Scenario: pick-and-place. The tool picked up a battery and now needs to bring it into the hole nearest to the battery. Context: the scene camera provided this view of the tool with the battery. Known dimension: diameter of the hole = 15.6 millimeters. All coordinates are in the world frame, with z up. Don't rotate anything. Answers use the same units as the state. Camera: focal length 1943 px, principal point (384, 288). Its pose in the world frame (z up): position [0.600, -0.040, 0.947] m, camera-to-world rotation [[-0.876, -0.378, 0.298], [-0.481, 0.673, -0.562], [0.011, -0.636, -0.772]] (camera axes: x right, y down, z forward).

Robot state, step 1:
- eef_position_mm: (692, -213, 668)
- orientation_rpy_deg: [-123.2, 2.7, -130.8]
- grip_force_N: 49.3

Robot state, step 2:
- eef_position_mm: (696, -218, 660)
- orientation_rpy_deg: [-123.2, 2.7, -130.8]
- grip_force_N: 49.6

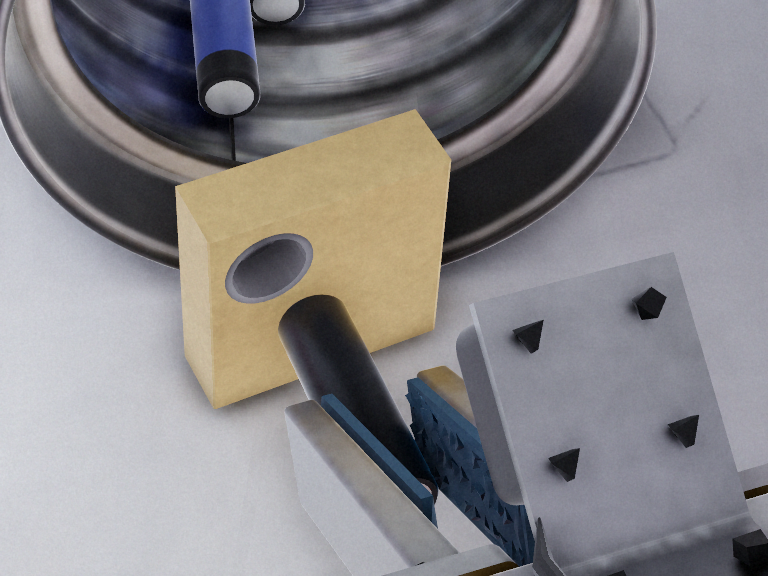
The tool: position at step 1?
(692, -213, 668)
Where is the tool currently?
(696, -218, 660)
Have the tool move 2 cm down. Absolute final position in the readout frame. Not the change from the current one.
(696, -218, 640)
